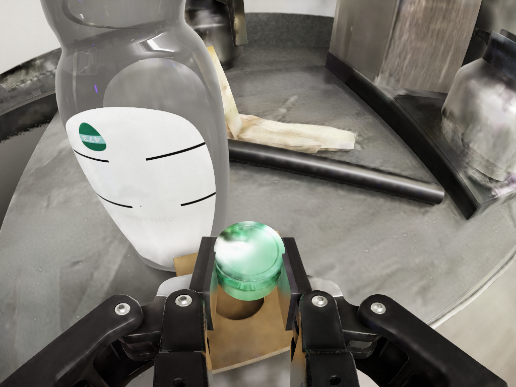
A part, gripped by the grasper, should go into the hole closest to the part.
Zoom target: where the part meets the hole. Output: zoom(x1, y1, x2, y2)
zoom(160, 210, 280, 330)
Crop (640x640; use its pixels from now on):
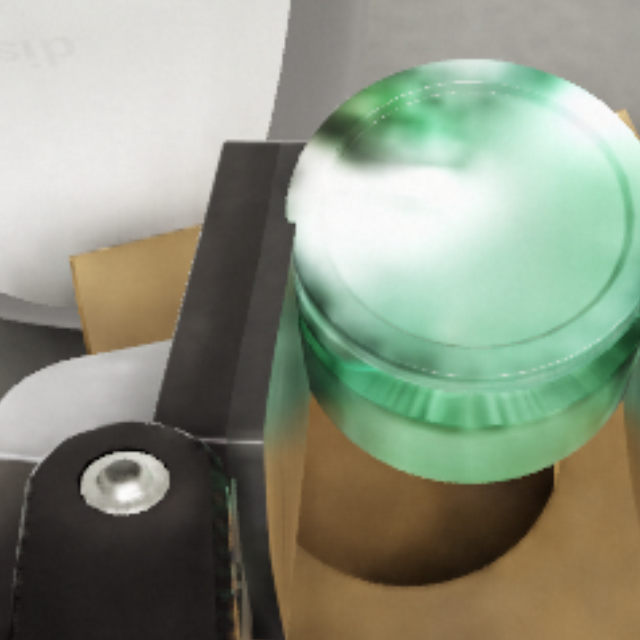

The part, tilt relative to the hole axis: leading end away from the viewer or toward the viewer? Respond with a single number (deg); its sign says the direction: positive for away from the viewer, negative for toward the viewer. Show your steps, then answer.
If it were straight, the part would be seen about 24° from end-on
It's seen about 27° from end-on
Its top leans 27 - 24 = 3° away from the viewer, so its leading end points toward the viewer
Answer: -3

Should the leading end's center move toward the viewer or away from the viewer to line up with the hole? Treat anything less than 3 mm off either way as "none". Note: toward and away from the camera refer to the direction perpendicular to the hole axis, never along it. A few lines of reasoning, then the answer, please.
Leading end at [467, 325], hole at [406, 439]
Gap along the axis ≈ 28.6 mm
Pushed straight in, it lands at [466, 433]
Its miss has a component of 3.2 px away from the viewer
Scale that way ≈ 8.62 px/mm
Offset = 3.2 / 8.62 = 0.4 mm
Answer: none

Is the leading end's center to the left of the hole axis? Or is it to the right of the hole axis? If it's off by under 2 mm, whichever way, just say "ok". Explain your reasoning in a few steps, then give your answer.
Leading end at [467, 325], hole at [406, 439]
Gap along the axis ≈ 28.6 mm
Pushed straight in, it lands at [466, 433]
Its miss has a component of 60.3 px to the right
Scale that way ≈ 9.38 px/mm
Offset = 60.3 / 9.38 = 6.4 mm
Answer: right

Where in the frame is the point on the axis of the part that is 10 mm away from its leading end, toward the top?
[470, 270]

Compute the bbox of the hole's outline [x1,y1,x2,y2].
[253, 302, 560, 586]

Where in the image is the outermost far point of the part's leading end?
[459, 182]

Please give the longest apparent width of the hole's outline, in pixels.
307 px

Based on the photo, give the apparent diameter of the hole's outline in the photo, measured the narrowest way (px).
282 px

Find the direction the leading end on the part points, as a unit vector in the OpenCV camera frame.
[-0.05, 0.70, 0.71]

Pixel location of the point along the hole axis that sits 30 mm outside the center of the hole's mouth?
[394, 325]
